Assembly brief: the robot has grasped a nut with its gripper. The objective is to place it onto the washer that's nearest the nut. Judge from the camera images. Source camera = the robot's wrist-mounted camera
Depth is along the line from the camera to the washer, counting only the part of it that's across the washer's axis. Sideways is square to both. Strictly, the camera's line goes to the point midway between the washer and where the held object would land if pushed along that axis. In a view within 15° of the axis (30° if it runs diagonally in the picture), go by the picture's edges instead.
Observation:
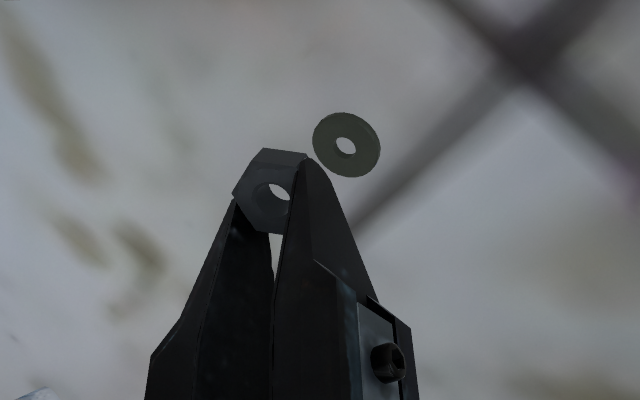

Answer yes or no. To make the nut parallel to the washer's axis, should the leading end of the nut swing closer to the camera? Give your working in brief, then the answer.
If it were straight, the nut would be seen about 42° from end-on
It's seen about 33° from end-on
Its tail end leans 42 - 33 = 9° closer to the camera, so its leading end points farther from the camera
Answer: yes

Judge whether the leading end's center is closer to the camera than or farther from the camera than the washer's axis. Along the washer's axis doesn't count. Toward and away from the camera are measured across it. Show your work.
Leading end at (286, 183), washer at (344, 148)
Gap along the axis ≈ 22.0 mm
Pushed straight on, it lands at (327, 131)
Its miss has a component of 3.1 px closer to the camera
Scale that way ≈ 3.61 px/mm
Offset = 3.1 / 3.61 = 0.9 mm
Answer: closer

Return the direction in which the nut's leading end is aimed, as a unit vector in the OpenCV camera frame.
[0.28, -0.46, 0.85]

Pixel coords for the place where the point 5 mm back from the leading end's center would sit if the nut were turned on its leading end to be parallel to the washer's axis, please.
(275, 197)
